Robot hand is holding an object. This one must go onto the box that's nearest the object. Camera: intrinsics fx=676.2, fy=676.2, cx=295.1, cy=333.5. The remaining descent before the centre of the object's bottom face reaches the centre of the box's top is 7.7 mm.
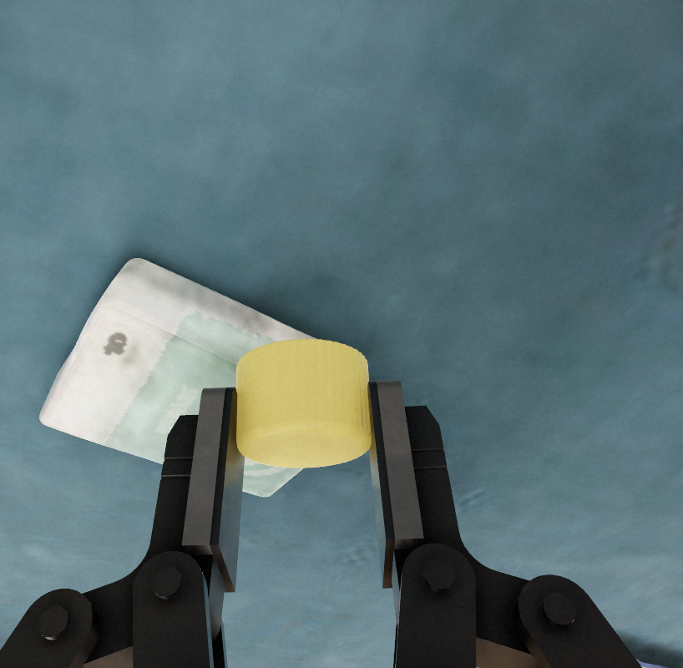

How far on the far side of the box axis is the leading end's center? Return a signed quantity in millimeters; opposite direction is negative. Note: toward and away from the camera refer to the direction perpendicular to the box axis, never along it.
-29.7
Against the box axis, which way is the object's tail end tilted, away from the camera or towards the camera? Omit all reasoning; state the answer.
away
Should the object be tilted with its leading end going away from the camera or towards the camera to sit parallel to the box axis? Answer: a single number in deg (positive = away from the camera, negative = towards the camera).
+20
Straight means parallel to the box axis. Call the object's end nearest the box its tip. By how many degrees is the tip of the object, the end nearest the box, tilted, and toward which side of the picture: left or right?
2° to the left
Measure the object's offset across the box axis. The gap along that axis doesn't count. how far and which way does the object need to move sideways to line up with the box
24.6 mm left
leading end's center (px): [302, 367]
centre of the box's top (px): [198, 419]
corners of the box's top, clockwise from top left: [103, 305], [363, 414], [268, 504], [35, 425]
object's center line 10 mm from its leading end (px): [303, 408]
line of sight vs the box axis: 50°
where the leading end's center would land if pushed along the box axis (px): [301, 344]
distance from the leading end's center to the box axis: 38.5 mm
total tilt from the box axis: 20°
